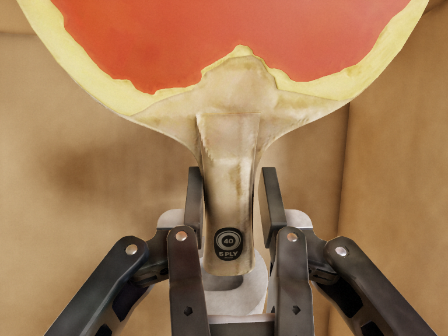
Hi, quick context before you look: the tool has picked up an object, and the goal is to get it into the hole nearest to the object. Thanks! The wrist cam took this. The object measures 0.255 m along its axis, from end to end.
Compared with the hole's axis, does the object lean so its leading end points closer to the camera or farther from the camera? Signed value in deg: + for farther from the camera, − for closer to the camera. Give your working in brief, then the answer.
If it were straight, the object would be seen about 34° from end-on
It's seen about 39° from end-on
Its rear end leans 39 - 34 = 5° farther from the camera, so its leading end points closer to the camera
=> -5

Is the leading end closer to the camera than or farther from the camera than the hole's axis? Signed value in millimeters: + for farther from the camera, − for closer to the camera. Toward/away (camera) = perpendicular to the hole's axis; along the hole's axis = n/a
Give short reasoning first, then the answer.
Leading end at (228, 261), hole at (218, 272)
Gap along the axis ≈ 14.5 mm
Pushed straight in, it lands at (228, 273)
Its miss has a component of 0.8 px closer to the camera
Scale that way ≈ 1.36 px/mm
Offset = 0.8 / 1.36 = 0.6 mm
=> -0.6

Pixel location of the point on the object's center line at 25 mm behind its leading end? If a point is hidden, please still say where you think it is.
(229, 232)

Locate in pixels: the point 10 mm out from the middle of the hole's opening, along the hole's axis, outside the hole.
(218, 264)

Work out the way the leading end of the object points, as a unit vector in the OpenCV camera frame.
[-0.01, 0.83, 0.55]

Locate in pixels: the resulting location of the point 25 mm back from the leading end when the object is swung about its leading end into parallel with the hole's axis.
(229, 235)
